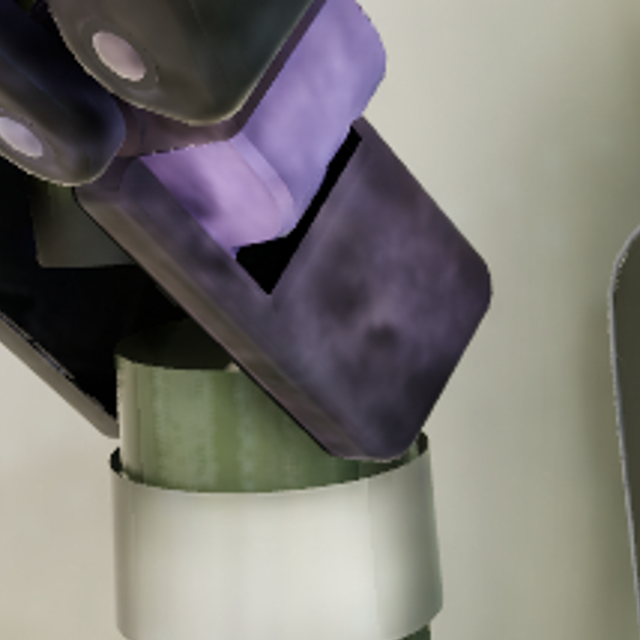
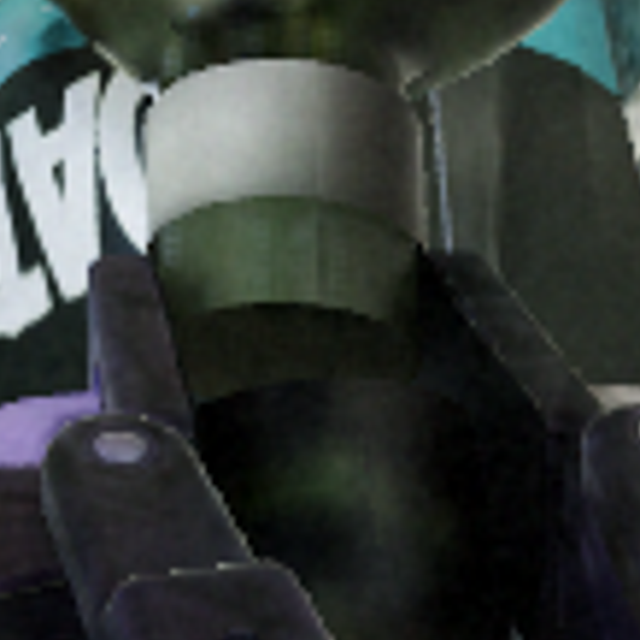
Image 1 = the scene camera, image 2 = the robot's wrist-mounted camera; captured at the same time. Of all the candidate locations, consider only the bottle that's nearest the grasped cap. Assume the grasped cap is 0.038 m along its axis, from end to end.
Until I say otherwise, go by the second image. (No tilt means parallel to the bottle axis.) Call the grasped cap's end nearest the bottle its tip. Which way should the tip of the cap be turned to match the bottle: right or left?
Right
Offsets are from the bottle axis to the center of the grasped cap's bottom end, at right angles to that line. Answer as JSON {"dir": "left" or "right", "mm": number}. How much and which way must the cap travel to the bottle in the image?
{"dir": "left", "mm": 2.3}
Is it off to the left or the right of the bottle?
right
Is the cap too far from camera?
No
